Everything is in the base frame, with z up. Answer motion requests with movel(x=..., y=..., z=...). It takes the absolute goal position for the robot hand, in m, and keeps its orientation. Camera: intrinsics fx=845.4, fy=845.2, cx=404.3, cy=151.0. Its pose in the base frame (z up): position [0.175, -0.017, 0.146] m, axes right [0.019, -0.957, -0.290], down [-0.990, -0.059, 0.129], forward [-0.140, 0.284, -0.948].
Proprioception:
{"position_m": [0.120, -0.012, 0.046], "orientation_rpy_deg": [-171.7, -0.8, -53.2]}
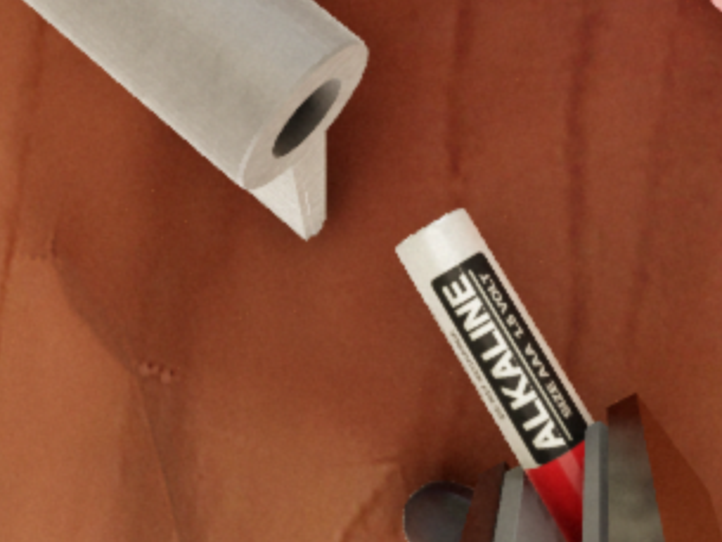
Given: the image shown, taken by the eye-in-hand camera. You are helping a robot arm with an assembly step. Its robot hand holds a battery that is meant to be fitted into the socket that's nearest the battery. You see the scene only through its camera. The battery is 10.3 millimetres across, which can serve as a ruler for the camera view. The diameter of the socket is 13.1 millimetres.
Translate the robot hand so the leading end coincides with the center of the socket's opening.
movel(x=0.133, y=0.004, z=0.048)
